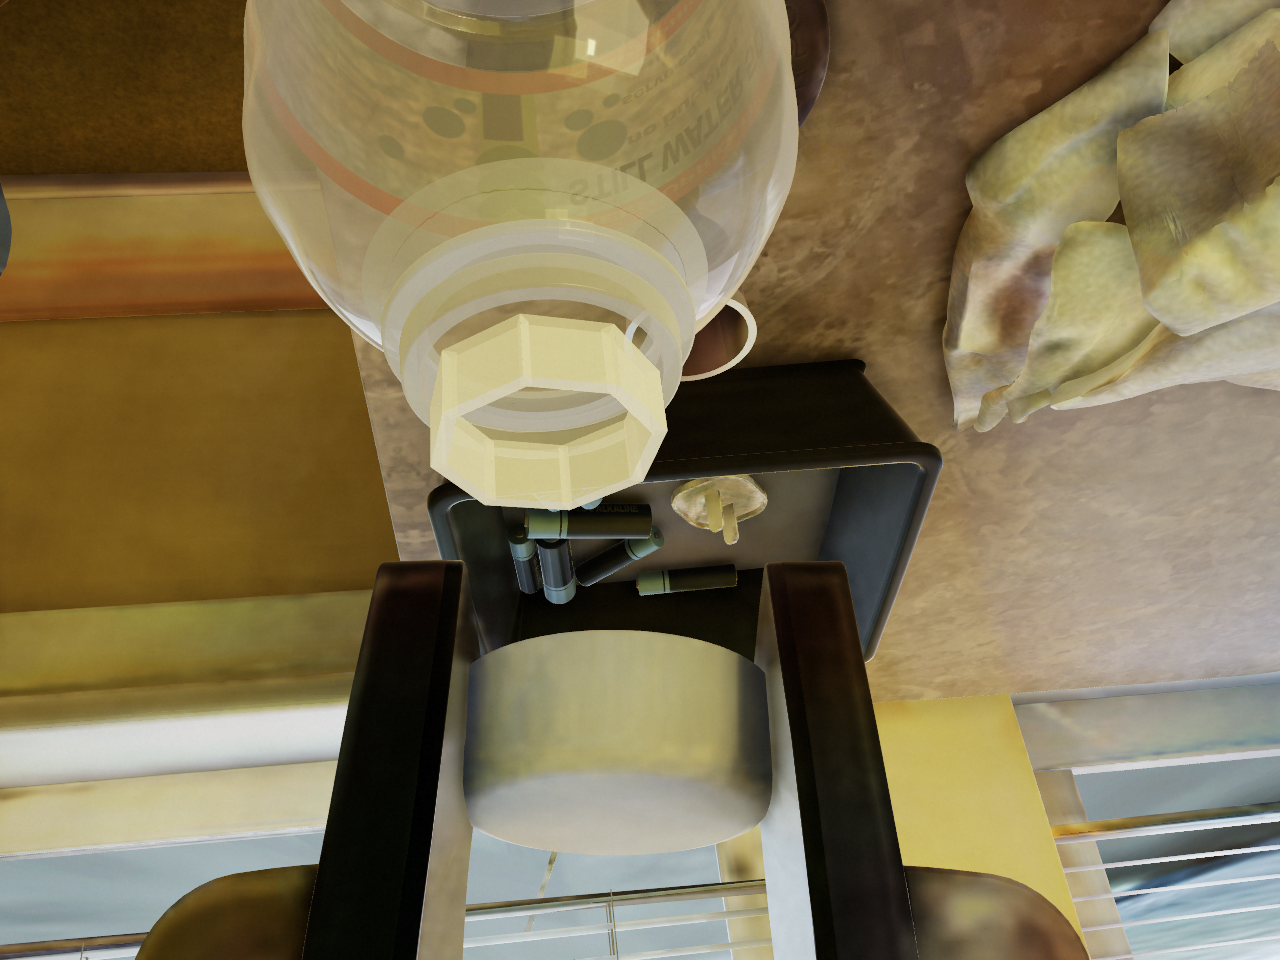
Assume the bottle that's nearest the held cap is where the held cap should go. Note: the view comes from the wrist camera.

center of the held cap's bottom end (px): (614, 695)
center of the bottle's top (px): (548, 449)
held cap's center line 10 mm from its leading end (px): (613, 806)
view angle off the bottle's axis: 55.3°
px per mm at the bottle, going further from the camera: 5.9
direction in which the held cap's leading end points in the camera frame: [0.00, -0.84, 0.54]
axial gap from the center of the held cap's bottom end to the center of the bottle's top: 23.4 mm
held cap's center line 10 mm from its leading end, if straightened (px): (624, 805)
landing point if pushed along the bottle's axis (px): (594, 476)
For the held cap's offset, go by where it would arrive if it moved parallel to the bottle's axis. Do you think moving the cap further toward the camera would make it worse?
No
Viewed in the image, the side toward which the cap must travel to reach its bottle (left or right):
Left
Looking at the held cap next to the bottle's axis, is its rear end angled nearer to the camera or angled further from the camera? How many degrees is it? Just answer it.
0.6° further
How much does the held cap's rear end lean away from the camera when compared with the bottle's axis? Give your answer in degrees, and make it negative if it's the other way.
+0.6
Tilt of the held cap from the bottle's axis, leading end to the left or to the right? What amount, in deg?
5.4° right
